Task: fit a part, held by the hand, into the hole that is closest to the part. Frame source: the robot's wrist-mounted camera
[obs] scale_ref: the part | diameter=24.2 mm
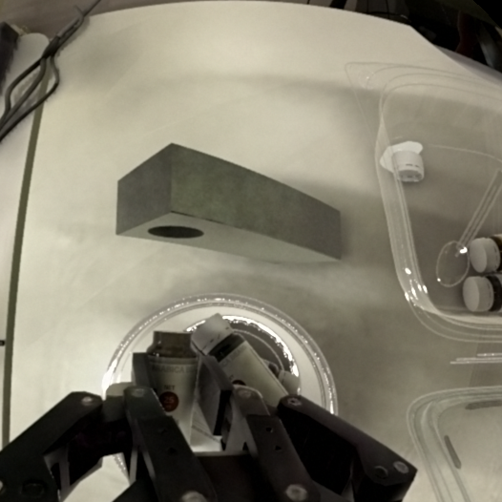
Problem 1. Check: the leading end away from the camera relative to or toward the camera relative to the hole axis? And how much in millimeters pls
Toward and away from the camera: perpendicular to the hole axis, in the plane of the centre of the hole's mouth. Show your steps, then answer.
Leading end at [172, 331], hole at [175, 232]
Gap along the axis ≈ 44.8 mm
Pushed straight in, it lands at [176, 235]
Its miss has a component of 3.4 px away from the camera
Scale that way ≈ 0.47 px/mm
Offset = 3.4 / 0.47 = 7.2 mm
Answer: away, 7.2 mm
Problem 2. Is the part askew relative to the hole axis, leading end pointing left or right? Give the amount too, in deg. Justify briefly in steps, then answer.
Leading end at [172, 331]
30 mm back along its center line: [168, 395]
If it were straight, that would be at [168, 395]
The difference has a component of 0.1 px left
At about 2.1 px/mm, that's 0.1 / 2.1 = 0.0 mm
Its tail end leans asin(0.0 / 30) = 0° that way
Answer: 0°
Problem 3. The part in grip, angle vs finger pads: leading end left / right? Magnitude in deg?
right, 1°
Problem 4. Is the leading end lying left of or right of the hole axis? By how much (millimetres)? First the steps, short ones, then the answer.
Leading end at [172, 331], hole at [175, 232]
Gap along the axis ≈ 44.8 mm
Pushed straight in, it lands at [176, 235]
Its miss has a component of 0.8 px right
Scale that way ≈ 2.21 px/mm
Offset = 0.8 / 2.21 = 0.4 mm
Answer: right, 0.4 mm
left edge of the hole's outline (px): [147, 231]
